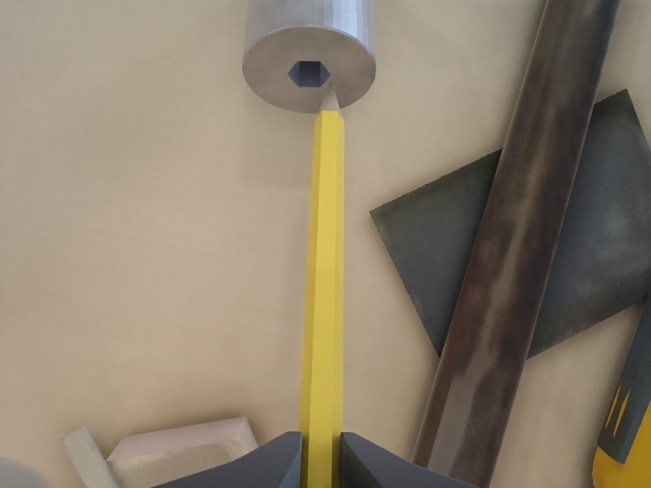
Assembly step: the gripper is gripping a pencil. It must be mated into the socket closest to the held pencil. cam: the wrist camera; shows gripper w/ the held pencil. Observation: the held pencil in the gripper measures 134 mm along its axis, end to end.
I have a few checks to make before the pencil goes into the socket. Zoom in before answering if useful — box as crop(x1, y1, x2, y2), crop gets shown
crop(240, 40, 380, 180)
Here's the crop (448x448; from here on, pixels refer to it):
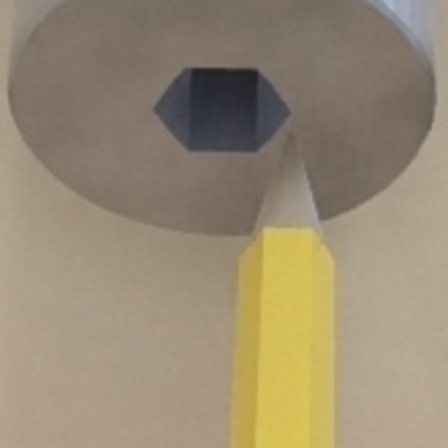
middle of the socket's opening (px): (221, 111)
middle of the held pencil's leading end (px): (290, 136)
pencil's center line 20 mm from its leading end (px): (286, 292)
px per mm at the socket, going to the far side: 7.5
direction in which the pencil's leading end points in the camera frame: [0.02, -0.79, 0.61]
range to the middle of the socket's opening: 17.3 cm
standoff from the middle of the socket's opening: 2.8 mm
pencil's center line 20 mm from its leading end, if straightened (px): (288, 333)
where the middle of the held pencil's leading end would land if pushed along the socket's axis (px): (291, 110)
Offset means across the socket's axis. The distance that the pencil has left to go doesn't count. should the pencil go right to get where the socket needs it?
no
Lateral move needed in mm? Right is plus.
-6.1 mm
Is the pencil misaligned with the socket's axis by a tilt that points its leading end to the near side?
no
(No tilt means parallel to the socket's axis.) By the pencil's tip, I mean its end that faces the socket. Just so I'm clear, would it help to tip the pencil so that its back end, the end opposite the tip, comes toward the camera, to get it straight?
No
